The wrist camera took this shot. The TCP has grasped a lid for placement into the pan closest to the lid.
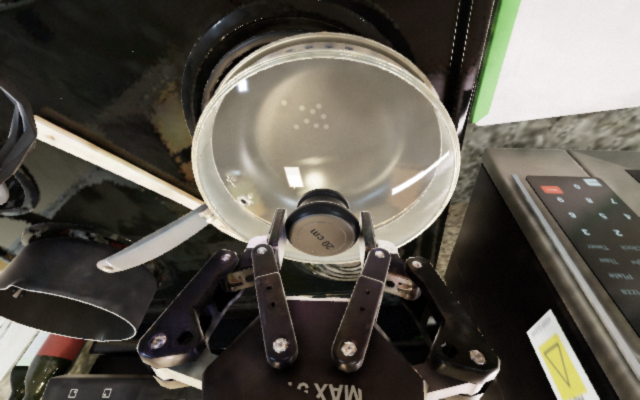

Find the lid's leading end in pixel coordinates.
[324, 167]

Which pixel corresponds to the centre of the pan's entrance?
[324, 164]

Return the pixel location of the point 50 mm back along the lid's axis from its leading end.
[323, 206]

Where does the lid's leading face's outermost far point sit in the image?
[322, 238]

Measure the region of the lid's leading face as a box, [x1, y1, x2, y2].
[211, 42, 442, 238]

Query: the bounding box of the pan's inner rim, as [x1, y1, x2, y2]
[207, 38, 443, 233]

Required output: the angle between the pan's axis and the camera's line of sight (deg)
38°

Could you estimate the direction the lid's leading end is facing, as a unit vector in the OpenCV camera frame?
[0.04, -0.68, 0.73]

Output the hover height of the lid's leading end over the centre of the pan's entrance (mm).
8.6 mm

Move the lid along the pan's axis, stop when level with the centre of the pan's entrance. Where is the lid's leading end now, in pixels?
[324, 161]

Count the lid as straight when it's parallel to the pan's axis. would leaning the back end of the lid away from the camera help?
yes

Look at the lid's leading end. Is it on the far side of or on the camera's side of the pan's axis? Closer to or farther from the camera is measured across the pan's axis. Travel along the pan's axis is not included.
Camera's side
